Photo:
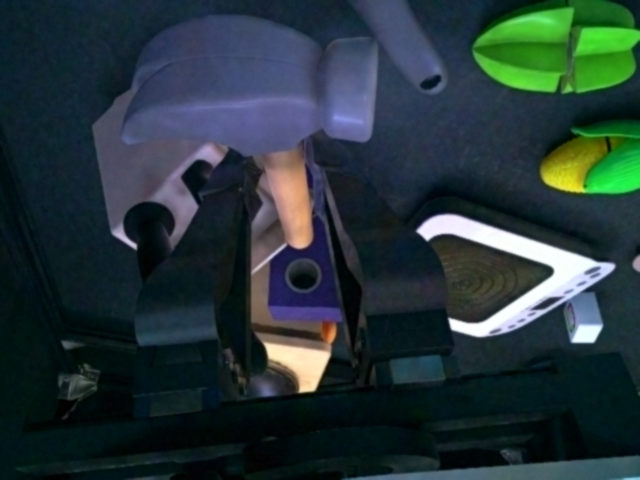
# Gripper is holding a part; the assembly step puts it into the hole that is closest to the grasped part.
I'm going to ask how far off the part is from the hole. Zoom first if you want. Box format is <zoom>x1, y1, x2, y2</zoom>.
<zoom>210, 170, 360, 320</zoom>
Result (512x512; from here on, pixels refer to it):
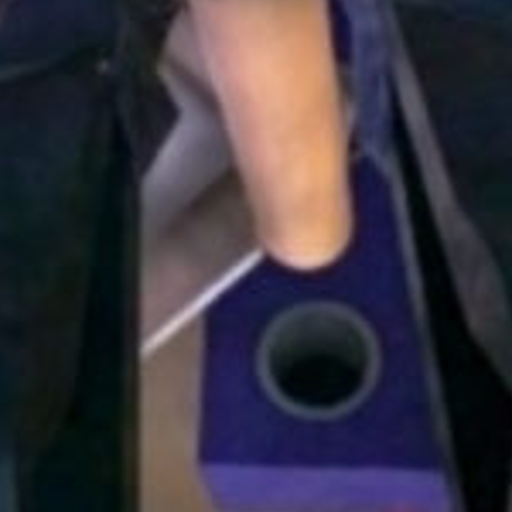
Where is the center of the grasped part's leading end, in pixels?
(306, 225)
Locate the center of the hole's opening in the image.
(318, 359)
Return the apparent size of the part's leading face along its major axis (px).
94
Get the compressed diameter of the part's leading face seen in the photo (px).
89
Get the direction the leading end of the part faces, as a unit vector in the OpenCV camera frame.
[0.03, 0.28, 0.96]
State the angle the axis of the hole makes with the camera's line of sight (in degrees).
14.5
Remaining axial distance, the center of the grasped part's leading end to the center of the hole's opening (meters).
Hard to tell when looking along the axis: about 0.0480 to 0.0820 m. A side view would help.
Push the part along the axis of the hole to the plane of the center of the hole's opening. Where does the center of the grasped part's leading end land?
(313, 323)
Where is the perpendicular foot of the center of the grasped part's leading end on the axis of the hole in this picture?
(312, 268)
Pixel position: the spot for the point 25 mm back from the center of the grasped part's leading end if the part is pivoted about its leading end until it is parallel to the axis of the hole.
(302, 169)
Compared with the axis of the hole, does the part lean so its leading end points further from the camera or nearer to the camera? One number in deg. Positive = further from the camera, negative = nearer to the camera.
+1.7
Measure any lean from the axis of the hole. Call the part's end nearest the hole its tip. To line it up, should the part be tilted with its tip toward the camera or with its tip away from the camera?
Tilt it 1.7° with its tip toward the camera.
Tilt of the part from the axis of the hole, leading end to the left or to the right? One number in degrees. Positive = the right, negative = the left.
+3.0
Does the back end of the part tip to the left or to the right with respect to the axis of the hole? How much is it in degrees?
3.0° left
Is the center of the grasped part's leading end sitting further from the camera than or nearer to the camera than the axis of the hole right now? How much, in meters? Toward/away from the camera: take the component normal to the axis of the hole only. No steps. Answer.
0.0070 m further
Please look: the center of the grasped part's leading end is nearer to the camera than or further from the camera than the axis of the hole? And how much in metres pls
0.0070 m further
